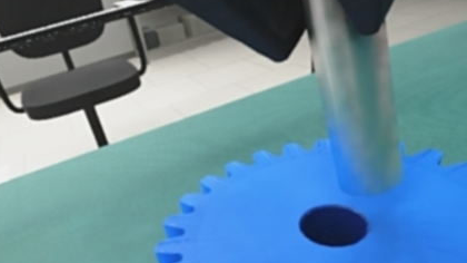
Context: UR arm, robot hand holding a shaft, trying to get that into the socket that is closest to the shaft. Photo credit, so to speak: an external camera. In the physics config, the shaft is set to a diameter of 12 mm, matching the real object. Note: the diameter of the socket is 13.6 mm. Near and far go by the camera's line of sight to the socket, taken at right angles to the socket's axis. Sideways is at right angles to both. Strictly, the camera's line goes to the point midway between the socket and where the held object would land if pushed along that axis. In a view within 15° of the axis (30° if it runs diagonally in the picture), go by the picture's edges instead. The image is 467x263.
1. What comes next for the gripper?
Tilt the shaft's rear end 13° right and 7° towards the camera, pivoting on its bottom. Move the shaft 0.0065 m left and 0.0040 m towards the camera. Then slide it straight in.
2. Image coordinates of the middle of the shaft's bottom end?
(370, 182)
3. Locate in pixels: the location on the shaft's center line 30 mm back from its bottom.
(344, 25)
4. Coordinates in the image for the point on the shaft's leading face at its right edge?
(404, 177)
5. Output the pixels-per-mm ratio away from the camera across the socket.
2.9
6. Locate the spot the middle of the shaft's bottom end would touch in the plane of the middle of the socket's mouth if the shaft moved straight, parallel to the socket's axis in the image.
(366, 214)
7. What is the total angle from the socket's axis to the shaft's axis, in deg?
15°
